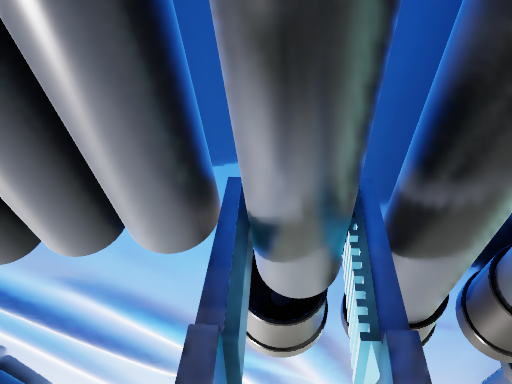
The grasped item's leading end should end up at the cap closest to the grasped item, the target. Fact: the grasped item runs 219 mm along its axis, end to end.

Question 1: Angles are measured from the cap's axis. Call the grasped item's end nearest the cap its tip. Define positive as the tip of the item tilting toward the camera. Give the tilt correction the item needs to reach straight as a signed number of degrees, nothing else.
4

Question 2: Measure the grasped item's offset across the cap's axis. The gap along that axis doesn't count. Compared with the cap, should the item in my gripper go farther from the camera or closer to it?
It should go closer to the camera.

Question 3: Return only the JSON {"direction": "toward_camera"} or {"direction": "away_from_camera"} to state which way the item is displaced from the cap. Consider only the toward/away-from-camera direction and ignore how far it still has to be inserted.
{"direction": "away_from_camera"}

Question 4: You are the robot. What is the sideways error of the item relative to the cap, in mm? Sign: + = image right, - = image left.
+4.5 mm
